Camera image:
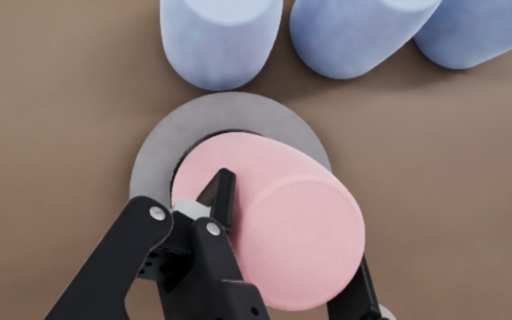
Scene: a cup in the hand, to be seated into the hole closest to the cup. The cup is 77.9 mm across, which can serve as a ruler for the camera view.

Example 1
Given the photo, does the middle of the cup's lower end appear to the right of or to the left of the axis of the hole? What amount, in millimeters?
1 mm left

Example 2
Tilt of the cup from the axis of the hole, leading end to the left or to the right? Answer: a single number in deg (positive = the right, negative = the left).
-9

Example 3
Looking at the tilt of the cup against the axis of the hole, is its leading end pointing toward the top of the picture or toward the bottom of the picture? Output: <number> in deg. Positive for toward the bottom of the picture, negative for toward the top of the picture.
-7

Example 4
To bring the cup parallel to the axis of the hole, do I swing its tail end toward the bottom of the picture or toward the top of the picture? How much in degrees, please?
7° up

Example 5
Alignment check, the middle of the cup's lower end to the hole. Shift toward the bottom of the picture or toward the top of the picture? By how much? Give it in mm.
1 mm up

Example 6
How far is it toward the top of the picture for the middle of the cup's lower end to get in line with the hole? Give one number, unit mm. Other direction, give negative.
1
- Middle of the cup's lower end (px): [236, 196]
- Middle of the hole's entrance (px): [235, 194]
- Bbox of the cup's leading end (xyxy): [171, 132, 296, 258]
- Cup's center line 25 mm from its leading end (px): [247, 203]
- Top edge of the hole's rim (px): [235, 128]
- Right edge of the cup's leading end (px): [296, 194]
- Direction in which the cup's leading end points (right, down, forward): [-0.29, -0.09, 0.95]
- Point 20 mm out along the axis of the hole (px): [238, 195]
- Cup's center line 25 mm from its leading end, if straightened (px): [240, 198]
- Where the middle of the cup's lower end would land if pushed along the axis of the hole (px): [234, 194]
